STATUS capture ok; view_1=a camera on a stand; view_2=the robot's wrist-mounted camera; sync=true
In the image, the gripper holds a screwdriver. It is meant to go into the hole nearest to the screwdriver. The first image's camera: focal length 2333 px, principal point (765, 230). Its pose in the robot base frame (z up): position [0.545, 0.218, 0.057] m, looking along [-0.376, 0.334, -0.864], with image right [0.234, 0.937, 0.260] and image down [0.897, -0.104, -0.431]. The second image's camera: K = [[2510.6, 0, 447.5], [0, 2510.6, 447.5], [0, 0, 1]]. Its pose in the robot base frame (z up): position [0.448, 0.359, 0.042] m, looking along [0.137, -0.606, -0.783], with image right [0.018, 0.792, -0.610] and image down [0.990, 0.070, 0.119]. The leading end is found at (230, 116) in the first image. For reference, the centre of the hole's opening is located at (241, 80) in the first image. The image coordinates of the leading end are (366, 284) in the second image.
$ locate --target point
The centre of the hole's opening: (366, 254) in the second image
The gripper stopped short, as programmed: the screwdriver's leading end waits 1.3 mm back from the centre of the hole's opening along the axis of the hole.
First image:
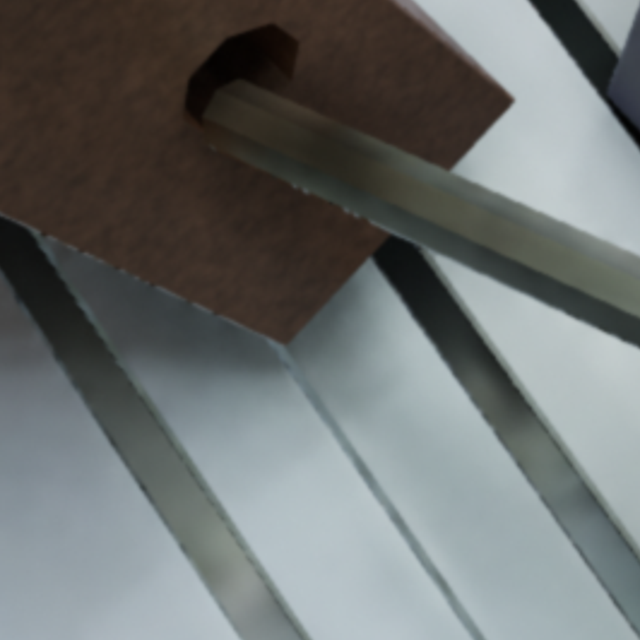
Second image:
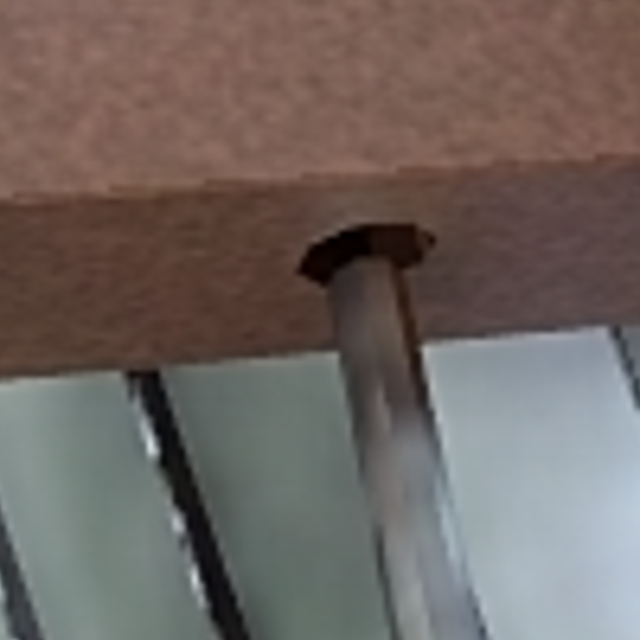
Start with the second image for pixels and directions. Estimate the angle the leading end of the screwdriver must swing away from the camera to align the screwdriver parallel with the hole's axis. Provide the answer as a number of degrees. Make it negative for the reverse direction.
-19
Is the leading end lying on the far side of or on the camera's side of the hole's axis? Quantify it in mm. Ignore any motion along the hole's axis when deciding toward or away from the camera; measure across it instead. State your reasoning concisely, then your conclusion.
The second image: leading end at (366, 284), hole at (366, 254)
The first image: leading end at (230, 116), hole at (241, 80)
Let g be the gap along the axis, d the offset away from the second image's camera, and s the offset to the right in the second image
s ≈ -0.5 mm
In the second image it looks 2.2 mm out along the axis: 0.91 g + 0.41 d = 2.2
In the first image it looks -2.4 mm across the axis (right is positive): -0.9 d + 0.44 s = -2.4
Solving: g = 1.3 mm, d = 2.4 mm
Final answer: far side, 2.4 mm
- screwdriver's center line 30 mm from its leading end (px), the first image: (533, 254)
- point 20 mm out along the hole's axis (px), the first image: (402, 247)
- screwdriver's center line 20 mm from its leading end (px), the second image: (408, 493)
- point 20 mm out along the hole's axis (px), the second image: (421, 506)
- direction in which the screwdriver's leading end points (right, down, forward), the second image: [-0.17, -0.77, 0.62]
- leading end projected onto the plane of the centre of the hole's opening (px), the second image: (362, 269)
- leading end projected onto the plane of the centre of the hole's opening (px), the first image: (220, 105)
